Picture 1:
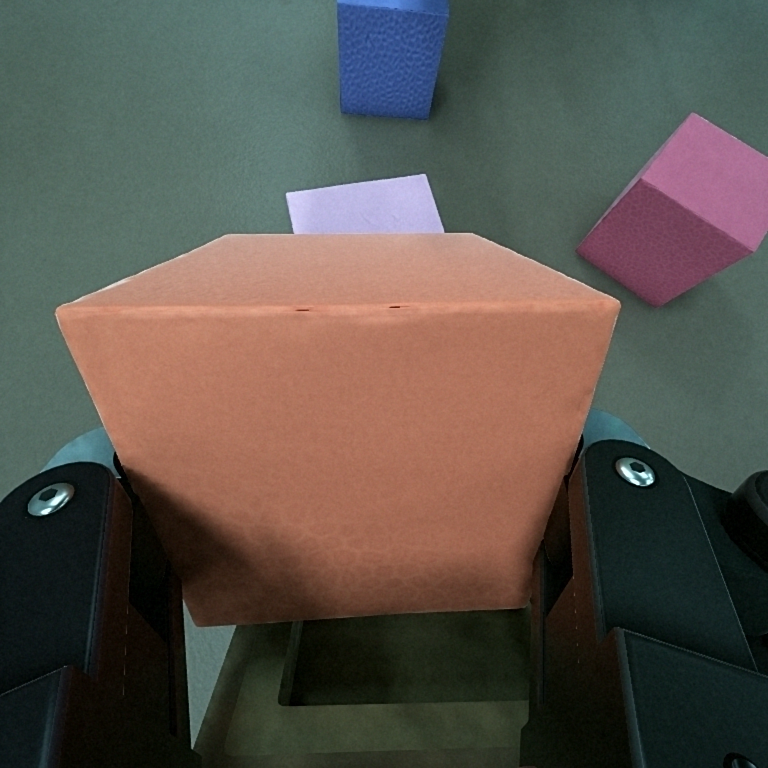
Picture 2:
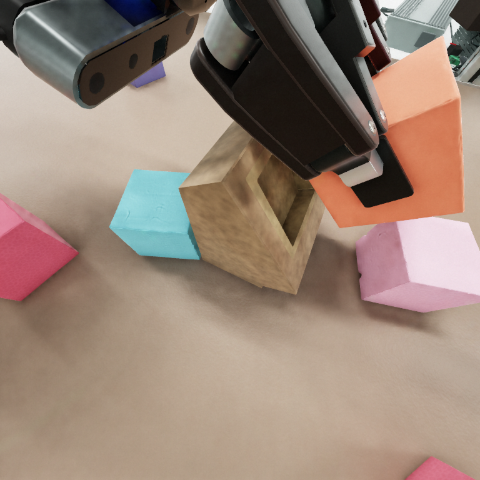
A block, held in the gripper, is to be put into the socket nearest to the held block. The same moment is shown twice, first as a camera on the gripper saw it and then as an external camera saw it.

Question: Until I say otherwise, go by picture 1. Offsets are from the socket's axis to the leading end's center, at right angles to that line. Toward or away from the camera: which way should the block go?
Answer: Toward the camera
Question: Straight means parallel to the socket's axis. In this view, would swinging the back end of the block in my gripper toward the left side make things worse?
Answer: Yes
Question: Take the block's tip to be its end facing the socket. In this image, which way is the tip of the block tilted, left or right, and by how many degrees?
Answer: Right, 2 degrees
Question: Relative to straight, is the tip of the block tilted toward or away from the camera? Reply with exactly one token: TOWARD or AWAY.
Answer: AWAY
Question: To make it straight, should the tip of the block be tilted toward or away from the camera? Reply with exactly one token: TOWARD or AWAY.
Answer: TOWARD
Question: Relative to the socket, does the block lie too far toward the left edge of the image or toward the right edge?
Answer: It lies too far toward the left edge.
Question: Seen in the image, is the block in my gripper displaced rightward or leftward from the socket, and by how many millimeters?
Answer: Leftward, 18.4 mm
